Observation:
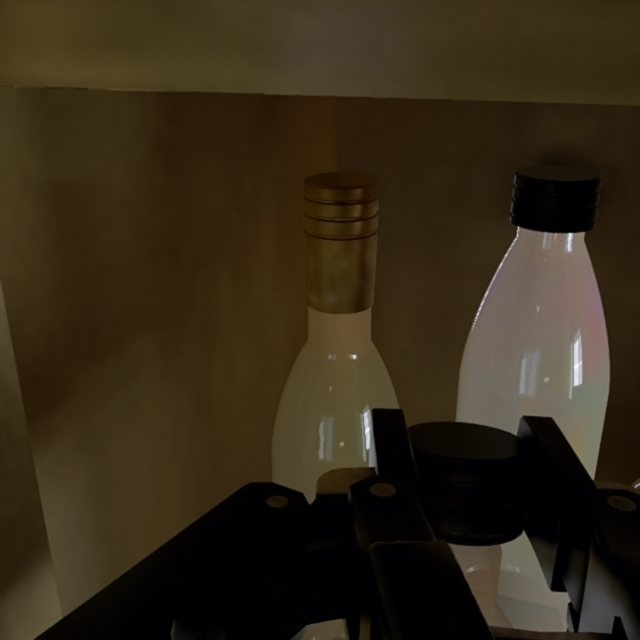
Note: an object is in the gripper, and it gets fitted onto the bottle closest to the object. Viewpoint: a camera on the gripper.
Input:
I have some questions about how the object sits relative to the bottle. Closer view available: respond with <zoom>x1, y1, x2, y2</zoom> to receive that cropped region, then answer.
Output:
<zoom>330, 350, 590, 610</zoom>
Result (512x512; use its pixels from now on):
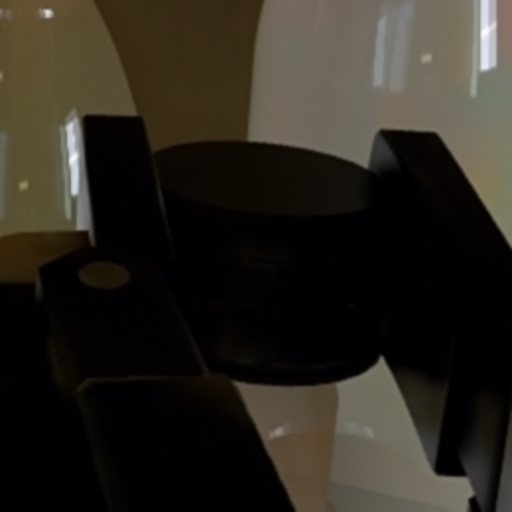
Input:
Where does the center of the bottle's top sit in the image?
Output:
(228, 383)
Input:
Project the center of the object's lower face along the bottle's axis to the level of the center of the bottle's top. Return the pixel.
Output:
(248, 369)
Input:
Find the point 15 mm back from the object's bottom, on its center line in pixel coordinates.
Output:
(261, 207)
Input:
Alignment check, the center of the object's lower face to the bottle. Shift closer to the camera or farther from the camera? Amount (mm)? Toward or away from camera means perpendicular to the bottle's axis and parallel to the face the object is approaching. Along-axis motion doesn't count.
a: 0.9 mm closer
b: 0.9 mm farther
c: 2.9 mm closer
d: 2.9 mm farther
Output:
c
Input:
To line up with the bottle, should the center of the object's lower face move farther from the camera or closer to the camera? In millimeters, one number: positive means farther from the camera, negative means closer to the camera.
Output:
-2.9
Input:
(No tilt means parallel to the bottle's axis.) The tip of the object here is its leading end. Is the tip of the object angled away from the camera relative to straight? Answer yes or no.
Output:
no
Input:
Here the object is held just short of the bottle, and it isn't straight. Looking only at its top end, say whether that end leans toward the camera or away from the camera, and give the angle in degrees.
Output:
Away from the camera, 14°
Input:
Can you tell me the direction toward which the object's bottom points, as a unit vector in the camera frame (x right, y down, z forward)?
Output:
[-0.04, 0.99, 0.14]
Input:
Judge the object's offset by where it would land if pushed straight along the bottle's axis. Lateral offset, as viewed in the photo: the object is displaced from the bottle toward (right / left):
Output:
Right
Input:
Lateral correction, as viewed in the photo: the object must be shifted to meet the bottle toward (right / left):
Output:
Left
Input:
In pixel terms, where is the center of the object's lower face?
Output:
(252, 330)
